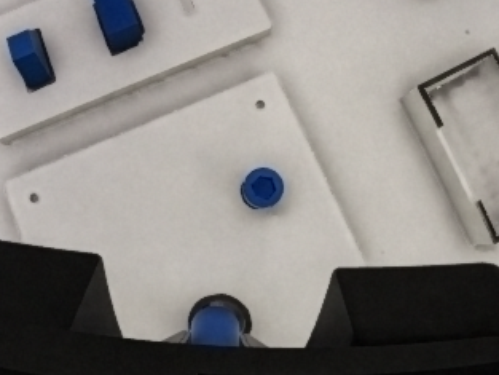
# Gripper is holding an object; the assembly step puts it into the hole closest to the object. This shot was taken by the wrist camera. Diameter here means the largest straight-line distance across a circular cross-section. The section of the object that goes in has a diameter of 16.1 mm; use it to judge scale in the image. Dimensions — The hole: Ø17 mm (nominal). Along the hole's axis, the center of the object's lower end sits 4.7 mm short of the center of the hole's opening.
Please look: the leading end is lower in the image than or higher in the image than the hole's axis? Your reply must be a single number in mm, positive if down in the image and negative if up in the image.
+0.1
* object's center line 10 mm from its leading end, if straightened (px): (215, 331)
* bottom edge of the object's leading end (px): (215, 347)
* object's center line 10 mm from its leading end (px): (214, 337)
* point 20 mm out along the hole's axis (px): (220, 334)
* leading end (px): (215, 326)
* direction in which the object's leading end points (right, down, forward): [-0.04, 0.12, 0.99]
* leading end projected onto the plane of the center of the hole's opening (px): (215, 324)
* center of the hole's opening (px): (220, 324)
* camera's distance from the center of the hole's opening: 19.2 cm
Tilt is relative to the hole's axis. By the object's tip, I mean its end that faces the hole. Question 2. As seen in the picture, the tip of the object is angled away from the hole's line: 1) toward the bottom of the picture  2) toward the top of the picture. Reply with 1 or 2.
2
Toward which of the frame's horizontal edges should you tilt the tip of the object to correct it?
Toward the bottom edge
